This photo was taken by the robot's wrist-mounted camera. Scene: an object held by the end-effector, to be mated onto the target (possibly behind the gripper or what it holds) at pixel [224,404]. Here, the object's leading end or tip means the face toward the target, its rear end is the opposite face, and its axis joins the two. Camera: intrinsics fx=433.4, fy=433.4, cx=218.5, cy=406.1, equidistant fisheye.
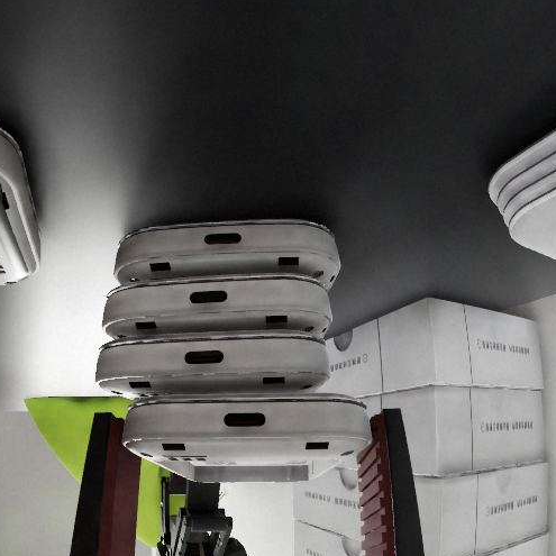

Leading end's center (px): (249, 431)
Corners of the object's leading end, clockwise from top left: (119, 390), (372, 387), (315, 451), (188, 452)
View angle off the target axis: 85°
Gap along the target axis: 10 mm
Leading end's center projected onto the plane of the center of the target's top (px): (248, 403)
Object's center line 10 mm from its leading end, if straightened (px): (250, 460)
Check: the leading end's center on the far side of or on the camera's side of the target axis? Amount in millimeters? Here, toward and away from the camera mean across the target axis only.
Unclear from this view: probably between 17 mm to the camera's side and 3 mm to the far side. I'd look again from closer, or from another side.
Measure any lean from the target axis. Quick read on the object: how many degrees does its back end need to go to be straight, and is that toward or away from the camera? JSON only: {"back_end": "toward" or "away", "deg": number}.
{"back_end": "away", "deg": 10}
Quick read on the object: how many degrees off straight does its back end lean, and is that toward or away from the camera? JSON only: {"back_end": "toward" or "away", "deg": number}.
{"back_end": "toward", "deg": 10}
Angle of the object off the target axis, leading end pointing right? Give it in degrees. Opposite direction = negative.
1
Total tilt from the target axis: 10°
